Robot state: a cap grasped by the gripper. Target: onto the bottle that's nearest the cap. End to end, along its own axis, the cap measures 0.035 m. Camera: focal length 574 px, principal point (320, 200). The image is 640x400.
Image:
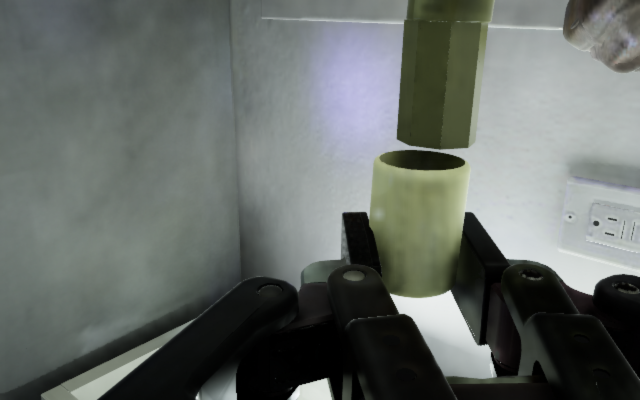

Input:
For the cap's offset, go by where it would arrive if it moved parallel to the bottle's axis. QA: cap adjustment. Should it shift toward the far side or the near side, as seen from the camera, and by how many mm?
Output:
Far side, 7 mm
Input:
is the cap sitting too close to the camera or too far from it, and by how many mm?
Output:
too close to the camera, 7 mm
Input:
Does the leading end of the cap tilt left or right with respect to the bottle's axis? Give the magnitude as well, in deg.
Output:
left, 0.3 deg
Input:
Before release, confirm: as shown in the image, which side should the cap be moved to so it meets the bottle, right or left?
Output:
Right
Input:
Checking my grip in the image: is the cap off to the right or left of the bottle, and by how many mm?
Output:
Left, 3 mm
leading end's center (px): (421, 159)
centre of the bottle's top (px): (435, 140)
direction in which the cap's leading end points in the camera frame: [0.02, -0.95, -0.31]
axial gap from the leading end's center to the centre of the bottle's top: 4 mm
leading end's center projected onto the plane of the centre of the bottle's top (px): (422, 145)
